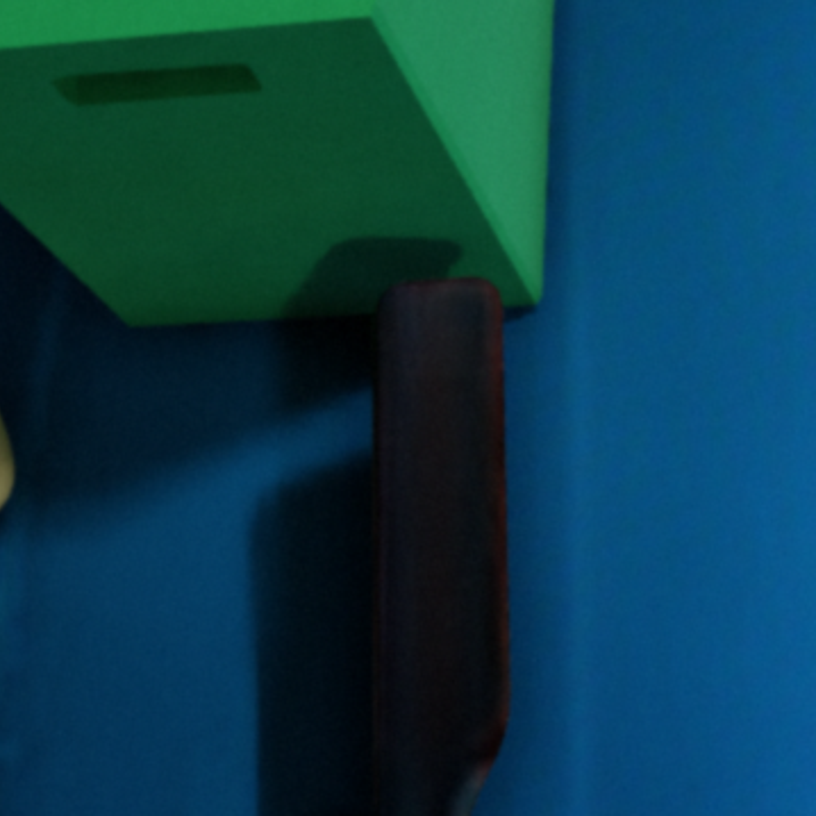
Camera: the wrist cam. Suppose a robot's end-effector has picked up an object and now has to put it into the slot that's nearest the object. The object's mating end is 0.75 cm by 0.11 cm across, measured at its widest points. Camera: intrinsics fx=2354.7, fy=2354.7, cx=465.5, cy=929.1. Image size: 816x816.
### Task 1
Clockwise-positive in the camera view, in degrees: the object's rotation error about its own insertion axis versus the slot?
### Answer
31°
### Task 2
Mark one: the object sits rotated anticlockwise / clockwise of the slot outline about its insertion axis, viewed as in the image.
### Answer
clockwise
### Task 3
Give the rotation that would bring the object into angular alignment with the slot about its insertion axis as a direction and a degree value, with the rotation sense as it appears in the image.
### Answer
anticlockwise 31 deg
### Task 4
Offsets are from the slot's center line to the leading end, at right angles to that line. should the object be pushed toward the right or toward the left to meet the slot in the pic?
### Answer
toward the left
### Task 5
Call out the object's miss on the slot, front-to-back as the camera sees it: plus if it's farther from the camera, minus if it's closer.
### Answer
+10 mm
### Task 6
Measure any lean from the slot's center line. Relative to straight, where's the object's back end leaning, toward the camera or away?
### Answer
It's leaning away from the camera.
